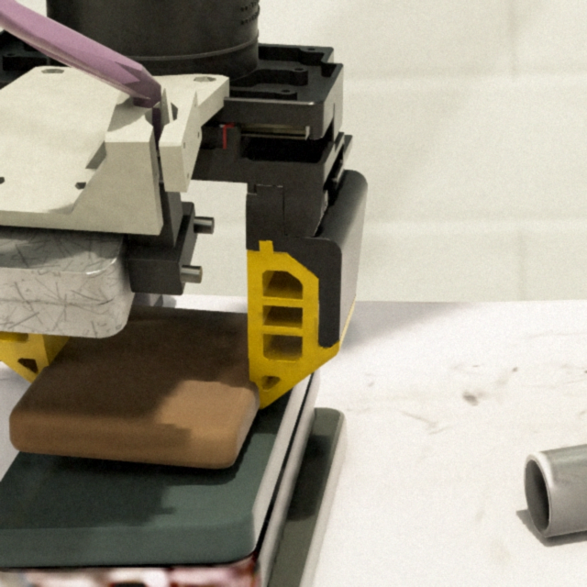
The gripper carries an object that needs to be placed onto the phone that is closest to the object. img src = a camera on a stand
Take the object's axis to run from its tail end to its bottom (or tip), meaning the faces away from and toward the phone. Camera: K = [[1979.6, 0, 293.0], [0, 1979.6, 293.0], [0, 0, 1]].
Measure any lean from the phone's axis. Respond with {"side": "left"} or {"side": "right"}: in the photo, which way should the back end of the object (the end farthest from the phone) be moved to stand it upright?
{"side": "left"}
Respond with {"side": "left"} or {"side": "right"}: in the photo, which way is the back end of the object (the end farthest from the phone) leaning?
{"side": "right"}
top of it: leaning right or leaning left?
right
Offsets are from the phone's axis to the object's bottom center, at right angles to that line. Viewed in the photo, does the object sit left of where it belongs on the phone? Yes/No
Yes
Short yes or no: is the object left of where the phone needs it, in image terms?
Yes
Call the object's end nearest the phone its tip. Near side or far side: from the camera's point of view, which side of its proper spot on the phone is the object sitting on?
Near side
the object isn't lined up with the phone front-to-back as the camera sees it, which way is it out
forward, toward the camera
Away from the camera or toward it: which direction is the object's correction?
Away from the camera.
